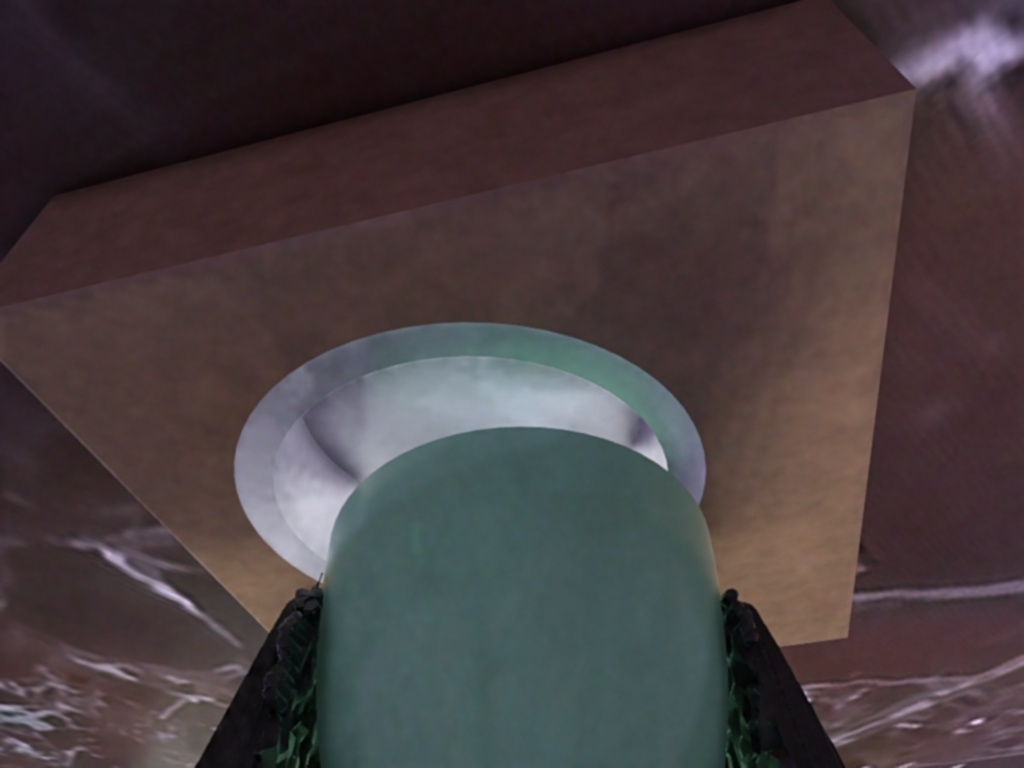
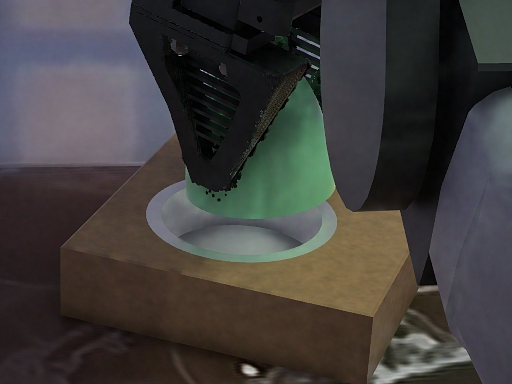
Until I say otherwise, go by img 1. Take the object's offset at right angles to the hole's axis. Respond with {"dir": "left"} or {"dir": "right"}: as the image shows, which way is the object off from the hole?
{"dir": "right"}
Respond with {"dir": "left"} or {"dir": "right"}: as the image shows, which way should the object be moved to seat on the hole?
{"dir": "left"}
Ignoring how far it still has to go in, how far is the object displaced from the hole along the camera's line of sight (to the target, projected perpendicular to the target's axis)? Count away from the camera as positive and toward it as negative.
+3.4 mm
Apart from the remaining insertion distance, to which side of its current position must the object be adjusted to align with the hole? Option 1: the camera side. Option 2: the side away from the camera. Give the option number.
1
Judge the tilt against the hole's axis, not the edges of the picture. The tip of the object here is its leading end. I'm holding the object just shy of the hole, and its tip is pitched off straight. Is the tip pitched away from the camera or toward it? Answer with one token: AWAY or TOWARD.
AWAY
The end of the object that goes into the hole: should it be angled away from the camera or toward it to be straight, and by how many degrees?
Toward the camera, 6°
